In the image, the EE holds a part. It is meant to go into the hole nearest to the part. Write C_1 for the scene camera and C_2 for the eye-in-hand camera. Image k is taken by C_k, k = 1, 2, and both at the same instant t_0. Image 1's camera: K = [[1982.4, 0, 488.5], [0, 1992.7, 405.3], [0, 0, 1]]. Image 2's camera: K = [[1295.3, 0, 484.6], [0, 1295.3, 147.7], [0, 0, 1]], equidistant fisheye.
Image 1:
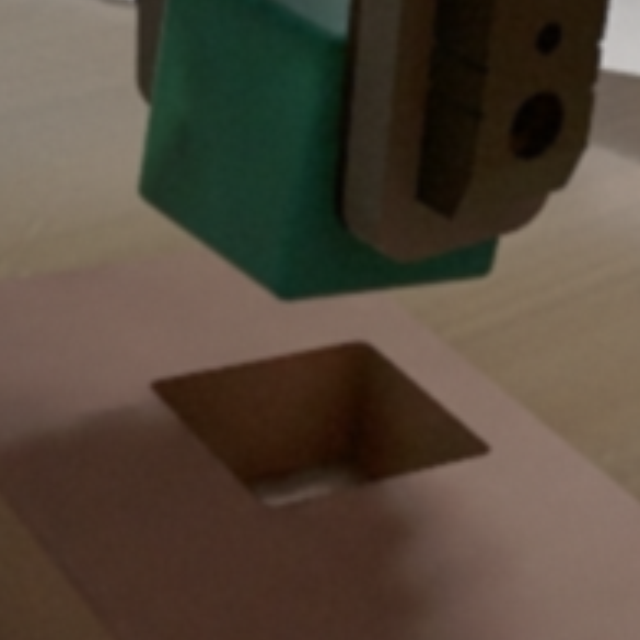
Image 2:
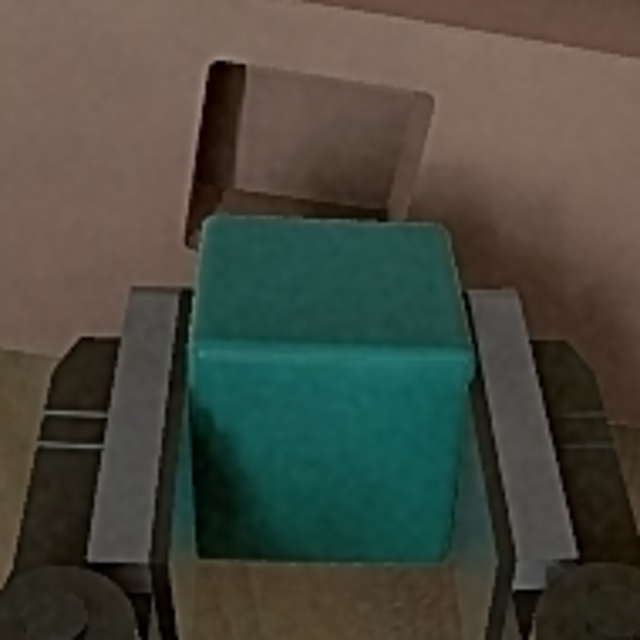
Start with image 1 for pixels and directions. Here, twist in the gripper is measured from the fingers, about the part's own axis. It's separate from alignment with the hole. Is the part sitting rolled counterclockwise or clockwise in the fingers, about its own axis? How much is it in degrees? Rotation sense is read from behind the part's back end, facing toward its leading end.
Clockwise, 2 degrees
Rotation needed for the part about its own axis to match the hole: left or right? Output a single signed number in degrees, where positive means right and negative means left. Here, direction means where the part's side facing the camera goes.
-6
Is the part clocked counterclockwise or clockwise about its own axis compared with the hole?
Counterclockwise
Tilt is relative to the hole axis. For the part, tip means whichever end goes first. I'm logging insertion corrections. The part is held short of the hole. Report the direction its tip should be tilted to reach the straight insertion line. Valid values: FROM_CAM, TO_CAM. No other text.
FROM_CAM
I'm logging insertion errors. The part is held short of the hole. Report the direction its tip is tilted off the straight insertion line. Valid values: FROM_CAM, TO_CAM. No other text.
TO_CAM
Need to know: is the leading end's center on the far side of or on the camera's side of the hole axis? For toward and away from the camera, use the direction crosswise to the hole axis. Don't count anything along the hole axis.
Camera's side
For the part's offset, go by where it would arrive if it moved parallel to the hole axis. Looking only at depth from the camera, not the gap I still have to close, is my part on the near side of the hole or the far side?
It's on the near side.
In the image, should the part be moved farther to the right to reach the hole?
Yes
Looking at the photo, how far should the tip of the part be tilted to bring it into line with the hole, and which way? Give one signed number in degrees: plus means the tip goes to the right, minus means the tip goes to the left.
6°
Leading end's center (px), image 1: x=313, y=240
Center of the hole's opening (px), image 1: x=319, y=417
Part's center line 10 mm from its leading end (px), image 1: x=331, y=146
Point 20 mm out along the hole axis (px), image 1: x=334, y=248
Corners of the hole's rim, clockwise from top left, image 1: x=144, y=382, x=365, y=339, x=496, y=452, x=264, y=508
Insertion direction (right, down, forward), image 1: [-0.12, 0.87, 0.48]
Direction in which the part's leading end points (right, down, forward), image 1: [-0.21, 0.88, 0.42]
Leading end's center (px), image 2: x=319, y=320
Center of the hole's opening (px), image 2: x=304, y=174
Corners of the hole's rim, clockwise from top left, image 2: x=209, y=58, x=437, y=94, x=391, y=277, x=182, y=249
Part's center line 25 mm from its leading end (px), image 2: x=326, y=463
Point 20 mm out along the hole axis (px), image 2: x=302, y=273
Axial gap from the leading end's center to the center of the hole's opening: 22.7 mm
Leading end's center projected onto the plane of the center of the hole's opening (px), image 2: x=319, y=204
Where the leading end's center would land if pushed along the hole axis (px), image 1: x=297, y=436
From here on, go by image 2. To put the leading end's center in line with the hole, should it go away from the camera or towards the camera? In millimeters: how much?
Towards, 4.5 mm
